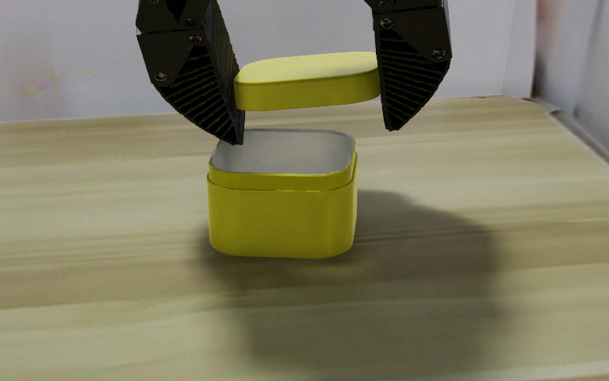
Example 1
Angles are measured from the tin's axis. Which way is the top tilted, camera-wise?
Away from the camera.

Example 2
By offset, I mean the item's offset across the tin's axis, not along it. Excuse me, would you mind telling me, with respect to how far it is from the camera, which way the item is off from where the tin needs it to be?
Too far from the camera

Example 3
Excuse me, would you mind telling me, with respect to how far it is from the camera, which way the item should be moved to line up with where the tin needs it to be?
Nearer the camera

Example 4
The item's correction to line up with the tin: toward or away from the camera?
Toward

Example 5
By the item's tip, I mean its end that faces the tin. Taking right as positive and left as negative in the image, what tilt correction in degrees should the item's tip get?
-5°

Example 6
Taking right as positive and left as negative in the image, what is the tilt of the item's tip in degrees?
5°

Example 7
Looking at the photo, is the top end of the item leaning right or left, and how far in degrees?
Left, 5°

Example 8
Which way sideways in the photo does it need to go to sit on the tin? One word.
left
